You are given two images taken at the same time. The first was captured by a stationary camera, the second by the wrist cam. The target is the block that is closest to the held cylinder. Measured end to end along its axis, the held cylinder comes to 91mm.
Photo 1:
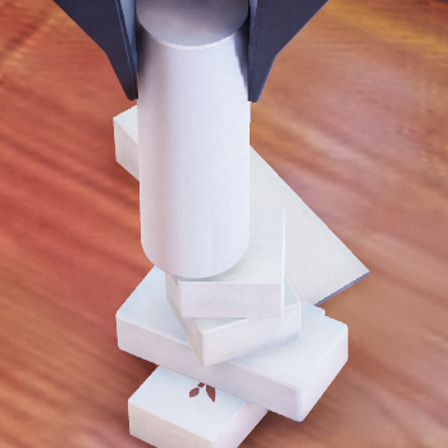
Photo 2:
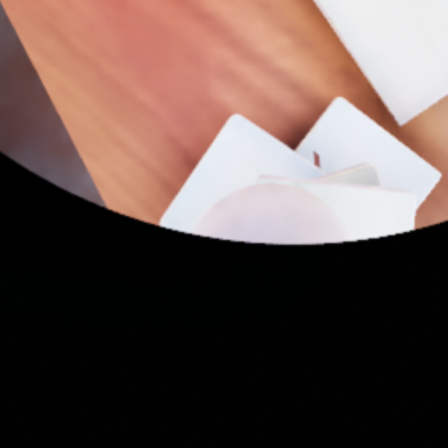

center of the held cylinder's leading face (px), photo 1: (195, 239)
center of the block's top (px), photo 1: (231, 244)
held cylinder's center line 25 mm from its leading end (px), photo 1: (193, 178)
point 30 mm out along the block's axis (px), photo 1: (229, 167)
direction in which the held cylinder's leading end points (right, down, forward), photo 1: [-0.01, 0.66, 0.75]
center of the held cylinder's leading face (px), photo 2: (271, 268)
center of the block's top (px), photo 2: (328, 267)
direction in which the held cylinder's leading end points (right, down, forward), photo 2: [-0.03, -0.04, 1.00]
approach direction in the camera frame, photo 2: [-0.02, 0.02, 1.00]
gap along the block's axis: 2.9 mm
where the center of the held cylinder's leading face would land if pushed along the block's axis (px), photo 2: (271, 266)
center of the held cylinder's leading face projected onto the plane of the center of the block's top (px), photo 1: (195, 246)
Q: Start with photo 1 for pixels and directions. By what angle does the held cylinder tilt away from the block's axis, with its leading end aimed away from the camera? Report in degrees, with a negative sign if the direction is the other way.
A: 3
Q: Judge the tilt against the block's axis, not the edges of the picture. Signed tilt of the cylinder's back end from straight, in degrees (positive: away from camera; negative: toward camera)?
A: -3°
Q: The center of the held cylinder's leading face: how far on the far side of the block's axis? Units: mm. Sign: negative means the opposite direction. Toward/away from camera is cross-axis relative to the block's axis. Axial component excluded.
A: -0.1
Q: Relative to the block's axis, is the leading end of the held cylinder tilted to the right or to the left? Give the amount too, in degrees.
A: 0°
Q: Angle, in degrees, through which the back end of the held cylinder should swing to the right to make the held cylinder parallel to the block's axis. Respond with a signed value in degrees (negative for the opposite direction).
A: 0
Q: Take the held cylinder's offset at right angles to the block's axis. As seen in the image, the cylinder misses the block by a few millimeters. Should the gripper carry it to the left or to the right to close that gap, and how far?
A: To the right, 10.2 mm
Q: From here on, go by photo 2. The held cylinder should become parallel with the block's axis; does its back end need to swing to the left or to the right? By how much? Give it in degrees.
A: 0°
